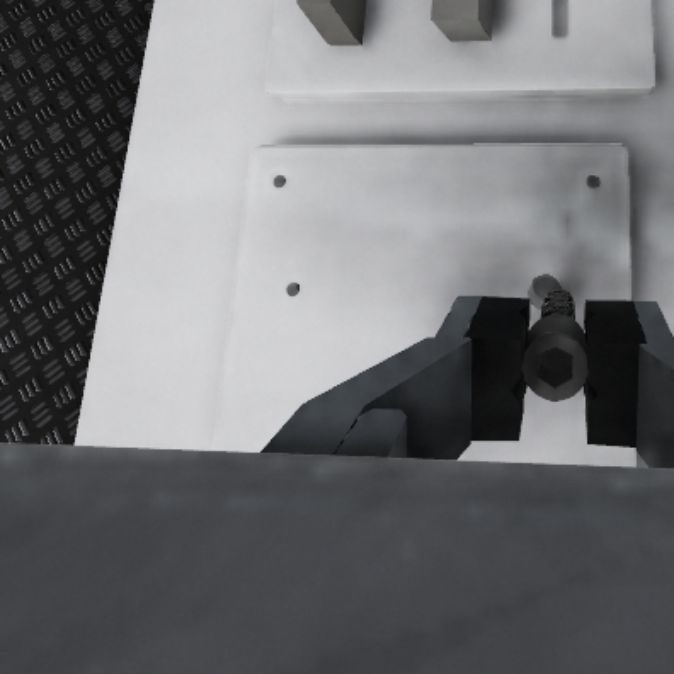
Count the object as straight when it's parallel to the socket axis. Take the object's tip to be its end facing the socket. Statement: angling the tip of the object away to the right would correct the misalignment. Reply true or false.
true
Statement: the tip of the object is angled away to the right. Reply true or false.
false
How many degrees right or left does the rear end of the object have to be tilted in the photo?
2.1° left.
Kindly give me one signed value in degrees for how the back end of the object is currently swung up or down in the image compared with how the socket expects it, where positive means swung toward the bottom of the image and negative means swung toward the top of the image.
+6.9°
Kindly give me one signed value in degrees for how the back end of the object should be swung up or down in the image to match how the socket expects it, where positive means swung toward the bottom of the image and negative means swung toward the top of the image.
-6.9°
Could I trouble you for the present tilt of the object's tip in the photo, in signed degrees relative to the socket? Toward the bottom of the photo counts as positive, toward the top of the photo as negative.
-6.9°
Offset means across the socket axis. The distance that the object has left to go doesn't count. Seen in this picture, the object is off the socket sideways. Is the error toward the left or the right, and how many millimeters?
Toward the right, 4 mm
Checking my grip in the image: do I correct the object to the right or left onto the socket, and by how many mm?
Left, 4 mm
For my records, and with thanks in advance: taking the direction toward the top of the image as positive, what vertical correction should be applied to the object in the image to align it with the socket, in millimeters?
+2 mm
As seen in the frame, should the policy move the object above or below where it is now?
Above
